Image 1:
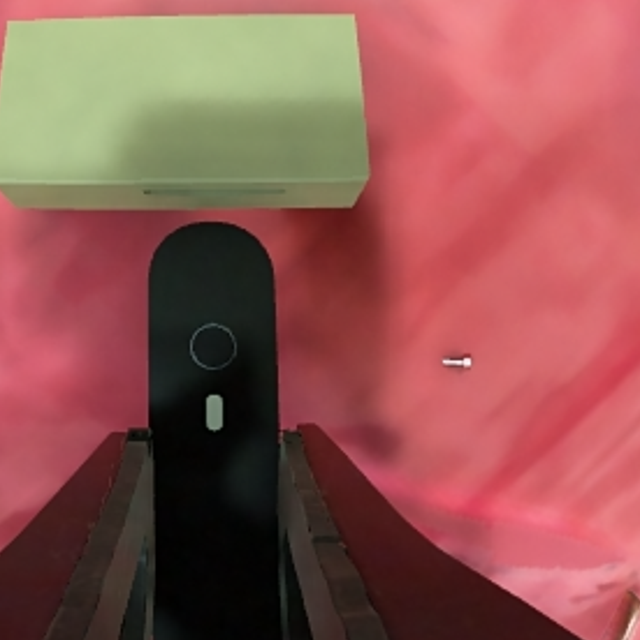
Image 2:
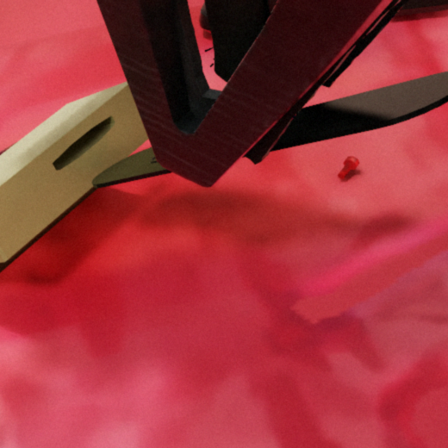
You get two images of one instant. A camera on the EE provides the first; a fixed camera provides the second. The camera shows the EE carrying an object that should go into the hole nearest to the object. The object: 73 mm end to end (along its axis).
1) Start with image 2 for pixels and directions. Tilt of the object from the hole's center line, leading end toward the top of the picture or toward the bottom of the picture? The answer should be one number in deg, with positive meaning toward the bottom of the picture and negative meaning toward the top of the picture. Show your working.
Leading end at [106, 172]
50 mm back along its center line: [314, 122]
If it were straight, that would be at [310, 122]
The difference has a component of 1.7 px toward the bottom of the picture
At about 6.62 px/mm, that's 1.7 / 6.62 = 0.3 mm
Its back end leans asin(0.3 / 50) = 0° that way
=> 0
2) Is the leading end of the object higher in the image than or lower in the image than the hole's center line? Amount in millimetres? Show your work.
Leading end at [106, 172], hole at [85, 143]
Gap along the axis ≈ 2.3 mm
Pushed straight in, it lands at [99, 173]
Its miss has a component of 33.3 px toward the bottom of the picture
Scale that way ≈ 4.98 px/mm
Offset = 33.3 / 4.98 = 6.7 mm
=> 6.7 mm lower
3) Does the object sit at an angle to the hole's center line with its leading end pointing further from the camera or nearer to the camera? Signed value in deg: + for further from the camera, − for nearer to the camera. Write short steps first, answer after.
Leading end at [106, 172]
50 mm back along its center line: [314, 122]
If it were straight, that would be at [310, 122]
The difference has a component of 4.1 px further from the camera
At about 4.12 px/mm, that's 4.1 / 4.12 = 1.0 mm
Its back end leans asin(1.0 / 50) = 1° that way, so its leading end points nearer to the camera
=> -1
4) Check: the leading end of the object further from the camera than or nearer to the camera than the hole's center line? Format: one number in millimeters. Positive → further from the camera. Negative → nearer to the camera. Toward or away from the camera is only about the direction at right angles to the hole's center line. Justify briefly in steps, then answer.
Image 2: leading end at [106, 172], hole at [85, 143]
Image 1: leading end at [210, 222], hole at [214, 192]
Let g be the gap along the axis, d the offset away from image 2's camera, and s the offset downward in image 2
s ≈ 6.7 mm
In image 2 it looks 2.5 mm out along the axis: 0.63 g + 0.78 d - 0.02 s = 2.5
In image 1 it looks 4.2 mm out along the axis: 0.95 g + 0.1 d + 0.28 s = 4.2
Solving: g = 2.3 mm, d = 1.5 mm
=> 1.5
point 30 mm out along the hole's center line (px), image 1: [215, 420]
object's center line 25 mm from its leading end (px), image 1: [213, 400]
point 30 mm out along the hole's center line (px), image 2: [189, 111]
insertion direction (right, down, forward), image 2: [-0.57, -0.01, 0.82]
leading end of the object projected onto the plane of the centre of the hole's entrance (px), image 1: [210, 206]
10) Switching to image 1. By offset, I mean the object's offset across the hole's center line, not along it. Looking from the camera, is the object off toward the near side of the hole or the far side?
Far side
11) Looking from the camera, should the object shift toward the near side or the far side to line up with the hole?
Near side
